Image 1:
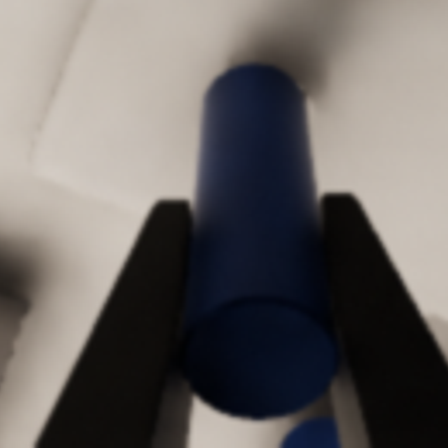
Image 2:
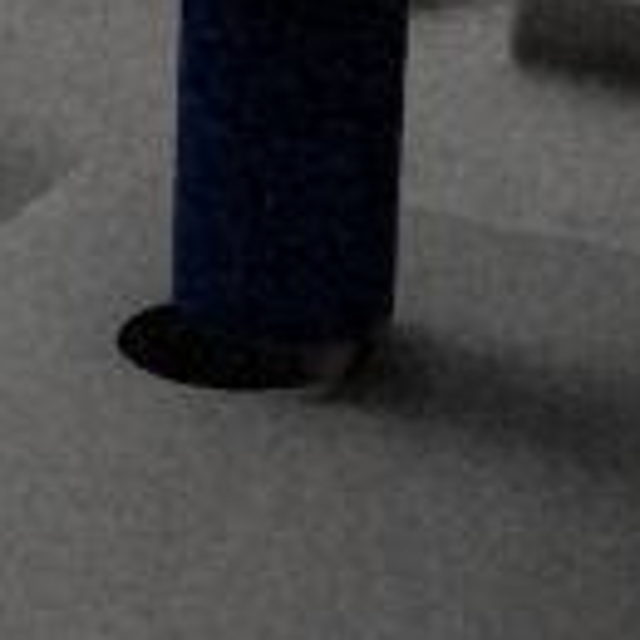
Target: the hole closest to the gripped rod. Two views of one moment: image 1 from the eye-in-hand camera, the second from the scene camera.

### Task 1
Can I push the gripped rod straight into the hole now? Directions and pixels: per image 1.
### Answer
Not yet. Shift the gripped rod 1 mm right and 3 mm away from the camera. Then guide it straight in.
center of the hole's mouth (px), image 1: (258, 117)
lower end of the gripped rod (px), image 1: (253, 108)
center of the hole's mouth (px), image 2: (236, 342)
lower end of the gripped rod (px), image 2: (282, 305)
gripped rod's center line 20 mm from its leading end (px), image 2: (293, 44)
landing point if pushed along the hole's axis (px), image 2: (280, 340)
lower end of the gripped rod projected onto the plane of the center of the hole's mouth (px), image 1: (253, 99)
